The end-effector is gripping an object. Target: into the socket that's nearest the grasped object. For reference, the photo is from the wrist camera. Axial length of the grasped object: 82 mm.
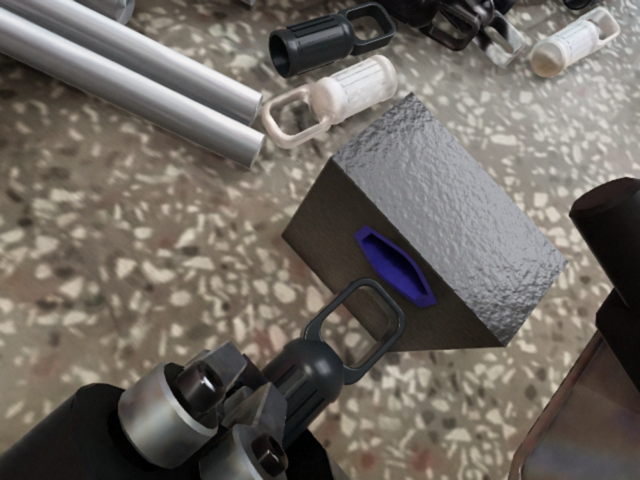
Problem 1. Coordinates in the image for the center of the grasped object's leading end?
(386, 296)
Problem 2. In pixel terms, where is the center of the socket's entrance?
(394, 267)
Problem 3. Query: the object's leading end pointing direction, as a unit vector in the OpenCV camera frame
[0.72, -0.62, 0.30]
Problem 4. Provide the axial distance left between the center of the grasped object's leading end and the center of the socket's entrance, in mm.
7 mm
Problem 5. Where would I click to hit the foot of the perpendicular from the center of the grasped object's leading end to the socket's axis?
(383, 278)
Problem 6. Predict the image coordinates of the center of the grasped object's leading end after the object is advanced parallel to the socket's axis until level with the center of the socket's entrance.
(396, 286)
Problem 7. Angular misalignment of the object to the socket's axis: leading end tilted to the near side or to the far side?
Near side
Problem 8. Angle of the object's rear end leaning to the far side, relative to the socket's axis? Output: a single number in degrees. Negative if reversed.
4
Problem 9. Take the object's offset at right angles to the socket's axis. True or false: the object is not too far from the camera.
False
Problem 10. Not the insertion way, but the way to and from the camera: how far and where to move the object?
11 mm closer to the camera
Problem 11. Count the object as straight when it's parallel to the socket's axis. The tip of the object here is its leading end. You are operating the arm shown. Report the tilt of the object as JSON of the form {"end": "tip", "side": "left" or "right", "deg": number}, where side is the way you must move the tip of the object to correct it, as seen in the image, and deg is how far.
{"end": "tip", "side": "left", "deg": 2}
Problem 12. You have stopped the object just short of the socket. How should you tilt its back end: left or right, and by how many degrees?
Right, 2°
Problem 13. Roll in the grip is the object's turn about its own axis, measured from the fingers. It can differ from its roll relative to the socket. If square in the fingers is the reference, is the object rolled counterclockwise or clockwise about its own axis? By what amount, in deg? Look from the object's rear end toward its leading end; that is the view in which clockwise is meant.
Counterclockwise, 5°
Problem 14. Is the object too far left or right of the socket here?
right
